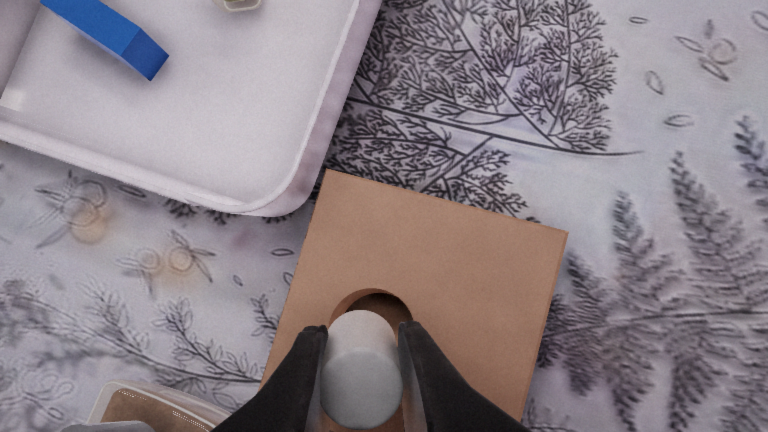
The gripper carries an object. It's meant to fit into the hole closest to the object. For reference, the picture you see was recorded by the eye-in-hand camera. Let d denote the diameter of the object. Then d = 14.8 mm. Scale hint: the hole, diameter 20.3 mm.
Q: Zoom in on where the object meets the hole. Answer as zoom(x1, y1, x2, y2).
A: zoom(270, 232, 470, 432)
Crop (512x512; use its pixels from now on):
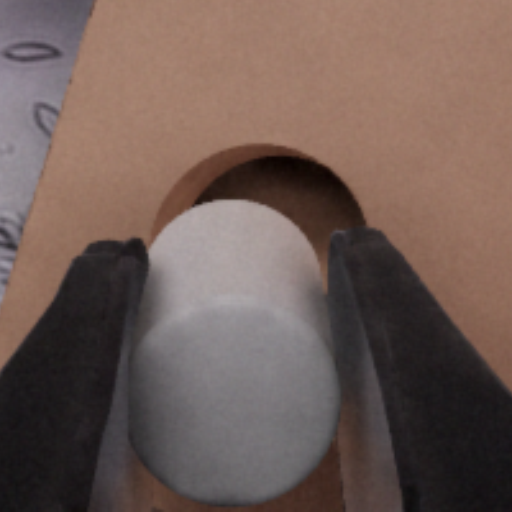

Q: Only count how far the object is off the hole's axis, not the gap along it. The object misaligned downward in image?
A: Yes

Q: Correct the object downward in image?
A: No

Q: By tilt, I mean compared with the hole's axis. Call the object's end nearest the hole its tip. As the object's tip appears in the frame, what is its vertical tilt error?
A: Tip tilted up

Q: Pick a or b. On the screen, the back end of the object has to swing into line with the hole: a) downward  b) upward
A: b

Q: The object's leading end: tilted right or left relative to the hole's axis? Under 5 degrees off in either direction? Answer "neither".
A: Left

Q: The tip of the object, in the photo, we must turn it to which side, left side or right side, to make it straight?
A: right
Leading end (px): [231, 288]
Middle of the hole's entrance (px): [259, 256]
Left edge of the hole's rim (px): [148, 256]
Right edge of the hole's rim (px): [371, 256]
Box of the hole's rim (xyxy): [148, 144, 371, 371]
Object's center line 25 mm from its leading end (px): [231, 387]
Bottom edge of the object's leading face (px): [230, 376]
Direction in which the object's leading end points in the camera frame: [-0.03, -0.10, 0.99]

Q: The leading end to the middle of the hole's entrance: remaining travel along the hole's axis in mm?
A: Can't tell exactly from nearly end-on: about 14 to 33 mm. A side view would settle it.
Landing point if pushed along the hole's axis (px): [259, 289]
